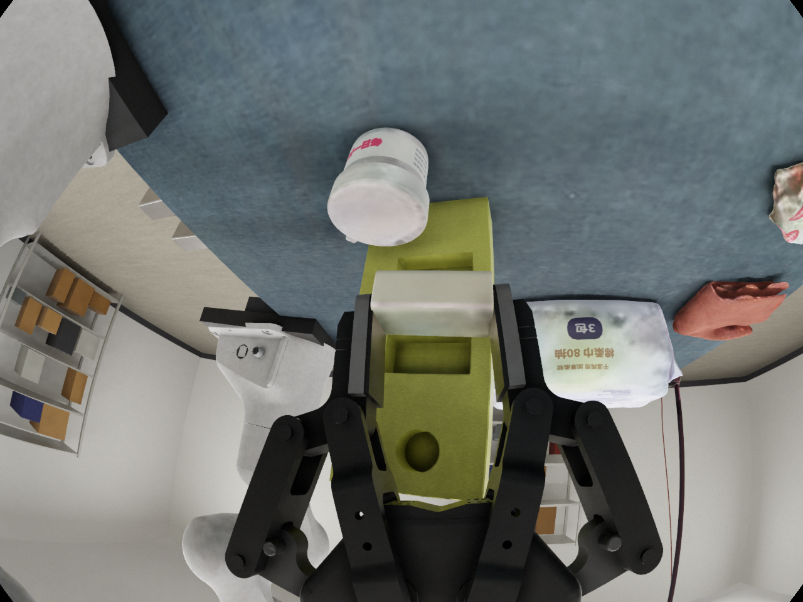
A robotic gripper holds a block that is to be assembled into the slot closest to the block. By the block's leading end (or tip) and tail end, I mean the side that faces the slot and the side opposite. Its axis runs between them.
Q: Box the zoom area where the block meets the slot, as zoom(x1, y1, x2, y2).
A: zoom(320, 200, 570, 450)
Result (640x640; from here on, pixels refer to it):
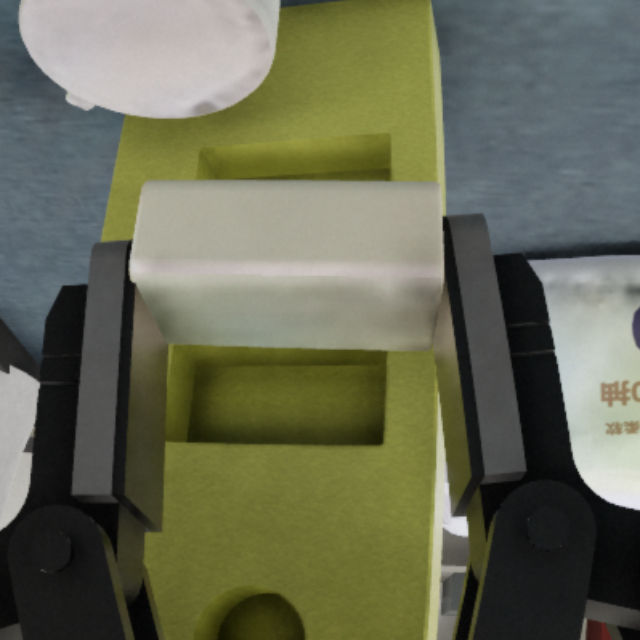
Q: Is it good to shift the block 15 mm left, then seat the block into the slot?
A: Not yet. Tilt the block's tail end 9° left, pivoting on its leading end. Then make that move, and guide it straight in.
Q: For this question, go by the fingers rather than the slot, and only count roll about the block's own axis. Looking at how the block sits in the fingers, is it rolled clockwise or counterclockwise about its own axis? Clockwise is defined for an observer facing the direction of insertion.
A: clockwise
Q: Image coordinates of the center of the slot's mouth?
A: (272, 392)
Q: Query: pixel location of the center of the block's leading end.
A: (299, 305)
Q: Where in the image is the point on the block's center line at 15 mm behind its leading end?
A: (292, 260)
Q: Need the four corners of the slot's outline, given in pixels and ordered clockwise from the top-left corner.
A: (173, 343), (387, 339), (383, 445), (160, 441)
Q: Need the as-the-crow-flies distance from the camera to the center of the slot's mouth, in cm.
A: 17.9 cm
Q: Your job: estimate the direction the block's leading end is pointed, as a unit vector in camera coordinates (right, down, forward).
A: [0.16, 0.47, 0.87]
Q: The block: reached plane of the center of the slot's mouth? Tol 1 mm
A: no
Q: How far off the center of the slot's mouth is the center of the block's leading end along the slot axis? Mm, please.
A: 44 mm
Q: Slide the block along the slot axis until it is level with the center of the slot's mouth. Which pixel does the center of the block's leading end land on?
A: (347, 392)
